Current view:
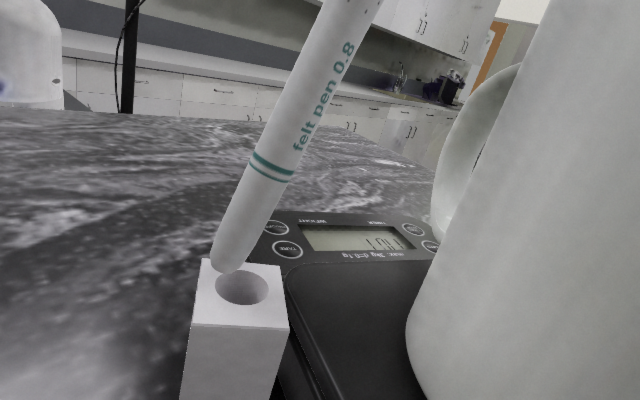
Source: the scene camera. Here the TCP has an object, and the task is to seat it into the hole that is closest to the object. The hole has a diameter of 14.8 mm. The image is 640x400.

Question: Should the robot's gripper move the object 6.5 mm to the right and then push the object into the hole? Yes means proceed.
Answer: No. Tilt the object's rear end 13° to the left and 5° toward the viewer, pivoting on its lower end. Then make that move, and slide it straight in.
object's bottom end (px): (221, 268)
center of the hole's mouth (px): (242, 286)
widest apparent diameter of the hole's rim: 55 px
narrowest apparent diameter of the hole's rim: 35 px
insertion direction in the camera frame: [-0.26, 0.88, 0.39]
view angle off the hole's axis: 51°
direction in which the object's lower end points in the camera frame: [-0.47, 0.85, 0.26]
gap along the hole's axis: 5.3 mm
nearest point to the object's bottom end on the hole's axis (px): (245, 271)
